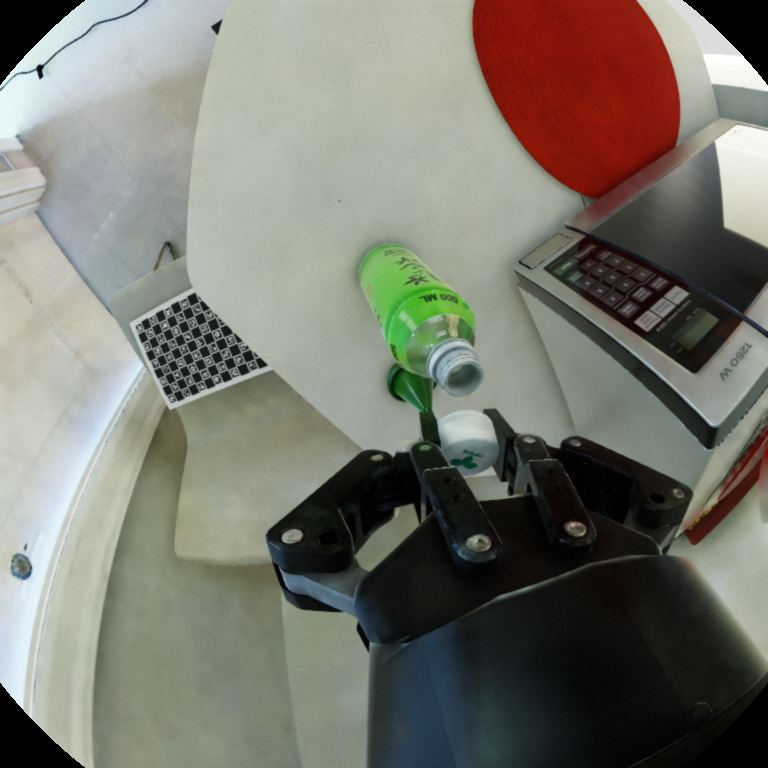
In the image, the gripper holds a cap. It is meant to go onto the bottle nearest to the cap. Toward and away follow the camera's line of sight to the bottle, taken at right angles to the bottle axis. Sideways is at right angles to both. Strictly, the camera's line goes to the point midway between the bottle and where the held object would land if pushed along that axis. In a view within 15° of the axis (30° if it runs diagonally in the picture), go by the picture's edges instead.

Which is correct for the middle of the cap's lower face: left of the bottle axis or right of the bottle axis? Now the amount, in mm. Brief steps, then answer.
Leading end at (462, 430), bottle at (464, 379)
Gap along the axis ≈ 37.0 mm
Pushed straight on, it lands at (437, 385)
Its miss has a component of 25.7 px left
Scale that way ≈ 1.76 px/mm
Offset = 25.7 / 1.76 = 14.6 mm
Answer: 14.6 mm left

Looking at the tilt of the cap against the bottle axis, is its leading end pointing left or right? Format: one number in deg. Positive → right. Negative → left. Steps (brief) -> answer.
Leading end at (462, 430)
10 mm back along its center line: (465, 447)
If it were straight, that would be at (470, 445)
The difference has a component of 4.7 px left
At about 2.17 px/mm, that's 4.7 / 2.17 = 2.2 mm
Its back end leans asin(2.2 / 10) = 13° that way, so its leading end points right
Answer: 13
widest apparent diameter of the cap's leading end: 62 px
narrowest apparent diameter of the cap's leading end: 40 px
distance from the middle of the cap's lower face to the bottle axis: 16.2 mm
